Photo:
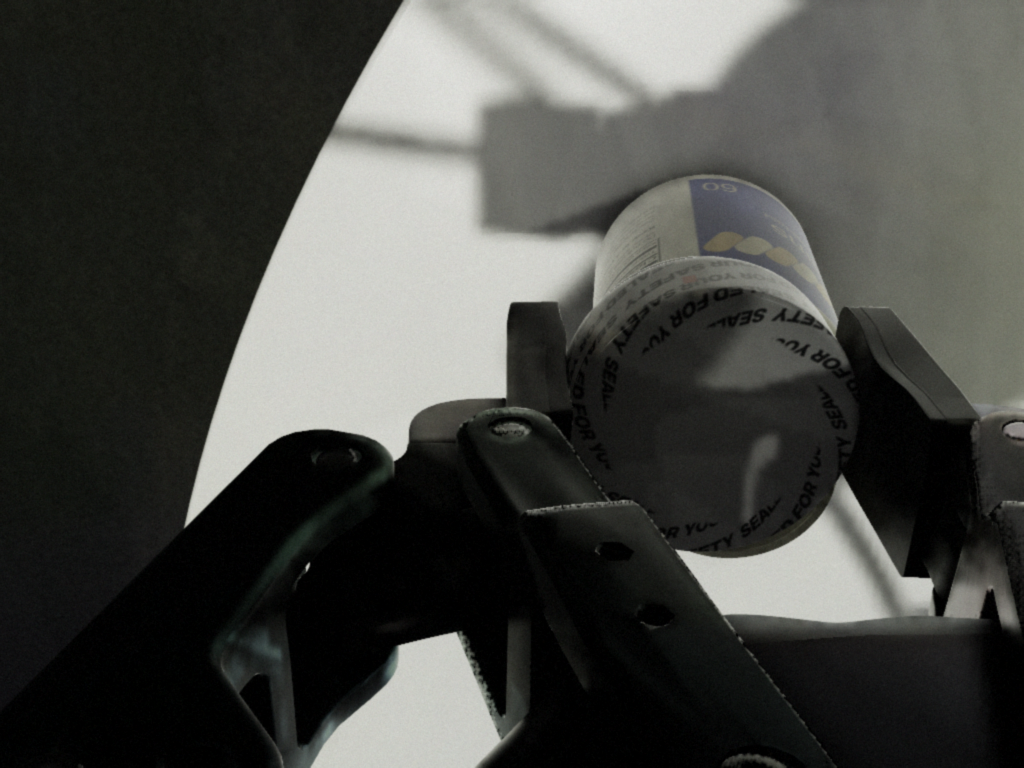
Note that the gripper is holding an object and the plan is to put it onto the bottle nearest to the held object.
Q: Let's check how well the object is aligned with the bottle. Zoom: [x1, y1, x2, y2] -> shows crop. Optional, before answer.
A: [400, 70, 1020, 690]
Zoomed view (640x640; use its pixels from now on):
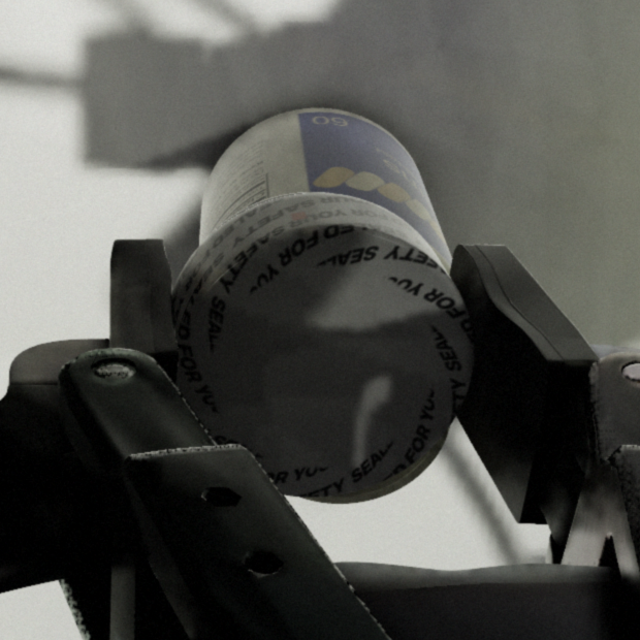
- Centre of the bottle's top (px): (342, 415)
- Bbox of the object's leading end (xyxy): [173, 191, 431, 427]
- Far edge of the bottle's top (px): (353, 504)
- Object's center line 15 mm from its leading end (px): (320, 361)
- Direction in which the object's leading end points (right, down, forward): [-0.02, -0.42, 0.91]
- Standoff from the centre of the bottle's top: 0.0037 m
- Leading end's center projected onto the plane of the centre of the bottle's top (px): (300, 302)
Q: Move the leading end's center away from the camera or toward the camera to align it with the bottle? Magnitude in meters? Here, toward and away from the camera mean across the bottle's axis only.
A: Away, 0.0199 m
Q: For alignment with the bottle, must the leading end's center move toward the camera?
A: No
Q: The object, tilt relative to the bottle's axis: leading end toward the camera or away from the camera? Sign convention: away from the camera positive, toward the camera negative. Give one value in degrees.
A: 1
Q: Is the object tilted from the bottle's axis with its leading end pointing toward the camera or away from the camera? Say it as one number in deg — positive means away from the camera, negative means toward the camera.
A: 1
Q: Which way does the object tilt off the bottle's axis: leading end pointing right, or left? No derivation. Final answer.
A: Left
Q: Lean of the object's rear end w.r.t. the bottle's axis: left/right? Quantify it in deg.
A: Right, 6 degrees
